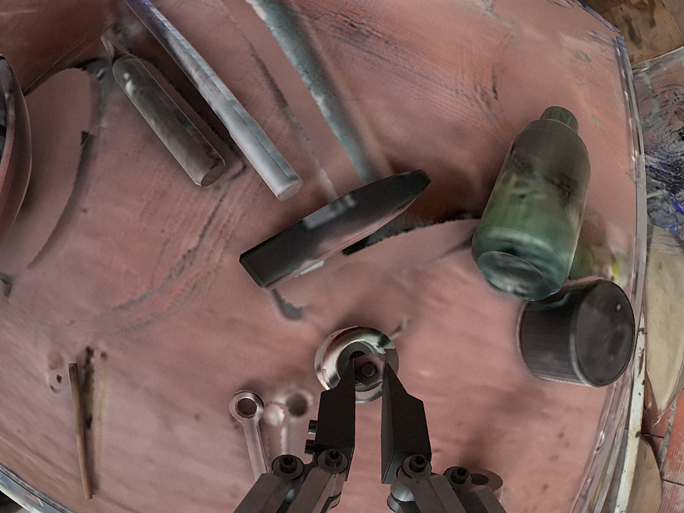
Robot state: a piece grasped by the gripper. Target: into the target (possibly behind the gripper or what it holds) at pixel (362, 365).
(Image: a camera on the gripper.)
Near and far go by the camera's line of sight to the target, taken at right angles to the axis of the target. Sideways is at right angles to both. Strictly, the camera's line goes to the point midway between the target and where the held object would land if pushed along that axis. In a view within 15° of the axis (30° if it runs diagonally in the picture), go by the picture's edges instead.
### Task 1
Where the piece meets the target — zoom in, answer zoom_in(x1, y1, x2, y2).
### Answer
zoom_in(300, 330, 410, 440)
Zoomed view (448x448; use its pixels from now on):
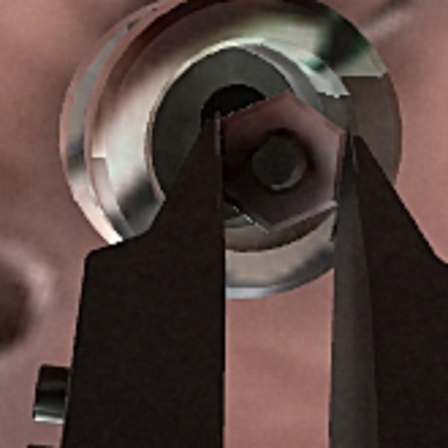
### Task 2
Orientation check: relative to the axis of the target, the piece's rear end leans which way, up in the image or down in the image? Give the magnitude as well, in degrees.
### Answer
2° up
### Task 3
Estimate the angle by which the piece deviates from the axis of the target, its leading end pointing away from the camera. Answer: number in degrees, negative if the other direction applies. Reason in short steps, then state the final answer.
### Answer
If it were straight, the piece would be seen about 16° from end-on
It's seen about 6° from end-on
Its rear end leans 16 - 6 = 10° closer to the camera, so its leading end points farther from the camera
Answer: 10
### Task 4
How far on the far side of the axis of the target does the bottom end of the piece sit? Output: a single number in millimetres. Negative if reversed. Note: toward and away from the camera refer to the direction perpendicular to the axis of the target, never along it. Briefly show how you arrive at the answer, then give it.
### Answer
Leading end at (271, 161), target at (254, 145)
Gap along the axis ≈ 4.4 mm
Pushed straight in, it lands at (262, 156)
Its miss has a component of 12.4 px farther from the camera
Scale that way ≈ 8.16 px/mm
Offset = 12.4 / 8.16 = 1.5 mm
Answer: 1.5
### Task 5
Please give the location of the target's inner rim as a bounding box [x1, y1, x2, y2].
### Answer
[147, 39, 356, 249]
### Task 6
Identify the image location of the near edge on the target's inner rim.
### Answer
(161, 94)
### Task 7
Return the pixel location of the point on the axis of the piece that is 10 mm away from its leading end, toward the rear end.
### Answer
(280, 161)
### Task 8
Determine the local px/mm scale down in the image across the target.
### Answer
8.4
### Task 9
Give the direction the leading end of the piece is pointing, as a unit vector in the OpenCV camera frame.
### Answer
[-0.03, 0.30, 0.95]
